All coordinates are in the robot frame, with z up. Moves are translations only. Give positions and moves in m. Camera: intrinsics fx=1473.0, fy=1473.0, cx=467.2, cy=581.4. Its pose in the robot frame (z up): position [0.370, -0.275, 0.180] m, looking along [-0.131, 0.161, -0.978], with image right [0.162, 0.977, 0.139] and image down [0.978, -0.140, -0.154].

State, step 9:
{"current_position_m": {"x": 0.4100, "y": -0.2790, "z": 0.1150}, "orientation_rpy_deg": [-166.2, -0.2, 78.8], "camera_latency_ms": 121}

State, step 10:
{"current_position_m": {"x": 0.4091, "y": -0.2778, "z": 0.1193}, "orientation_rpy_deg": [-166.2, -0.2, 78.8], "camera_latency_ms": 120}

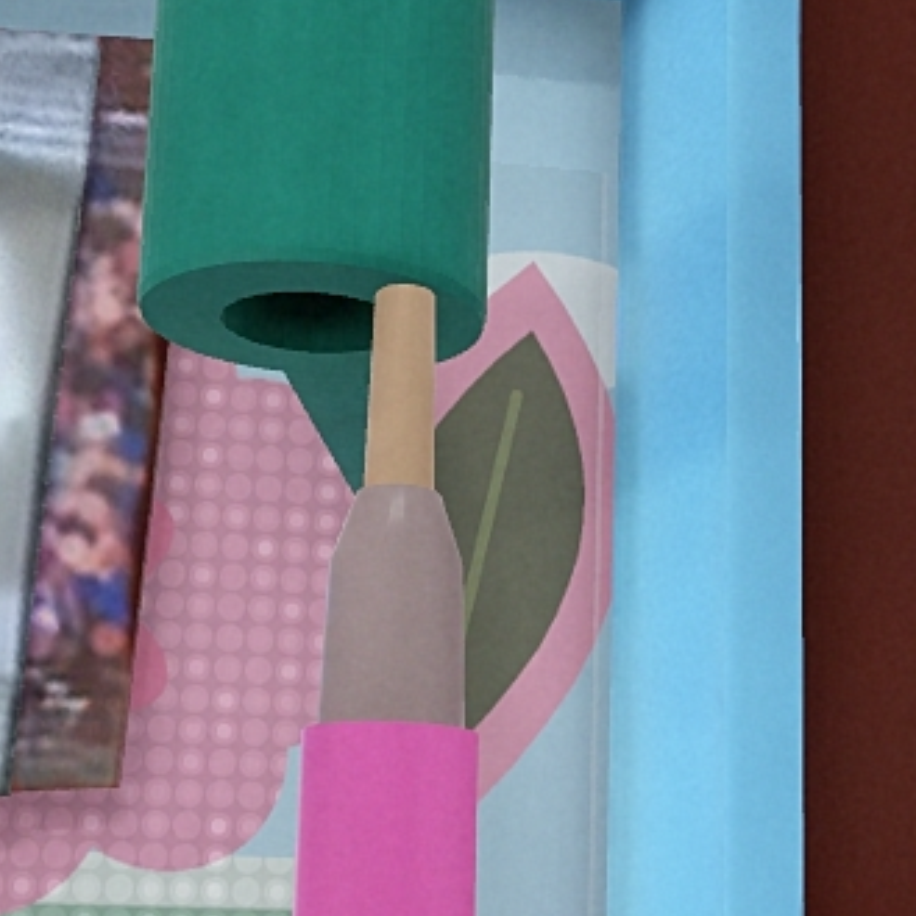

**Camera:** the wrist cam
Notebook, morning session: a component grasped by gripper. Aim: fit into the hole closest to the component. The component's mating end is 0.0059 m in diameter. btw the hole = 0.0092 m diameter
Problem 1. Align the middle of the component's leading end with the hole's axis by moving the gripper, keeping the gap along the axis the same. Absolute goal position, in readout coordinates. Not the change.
{"x": 0.4084, "y": -0.2814, "z": 0.1090}
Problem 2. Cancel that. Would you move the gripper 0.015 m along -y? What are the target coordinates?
{"x": 0.4091, "y": -0.2928, "z": 0.1193}
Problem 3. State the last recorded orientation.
[-166.2, -0.2, 78.8]
